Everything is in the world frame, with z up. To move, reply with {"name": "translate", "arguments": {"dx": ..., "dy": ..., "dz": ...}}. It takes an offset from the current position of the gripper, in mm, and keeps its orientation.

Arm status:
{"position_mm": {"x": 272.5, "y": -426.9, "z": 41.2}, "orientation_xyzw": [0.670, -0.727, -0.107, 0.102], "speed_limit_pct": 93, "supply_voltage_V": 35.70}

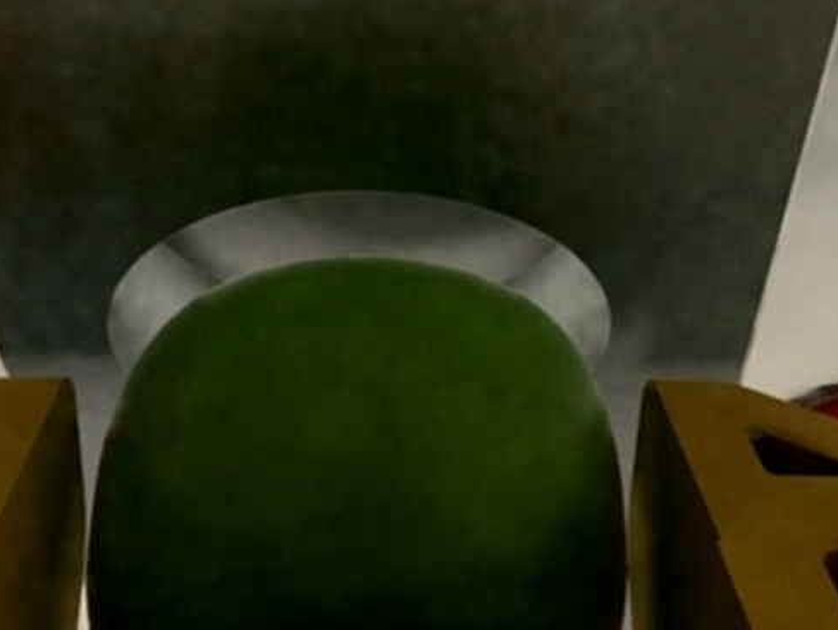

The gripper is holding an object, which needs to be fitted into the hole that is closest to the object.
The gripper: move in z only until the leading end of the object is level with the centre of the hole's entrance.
{"name": "translate", "arguments": {"dx": 0.0, "dy": 0.0, "dz": -4.8}}
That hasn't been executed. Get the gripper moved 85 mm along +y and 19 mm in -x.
{"name": "translate", "arguments": {"dx": -19.0, "dy": 85.0, "dz": 0.0}}
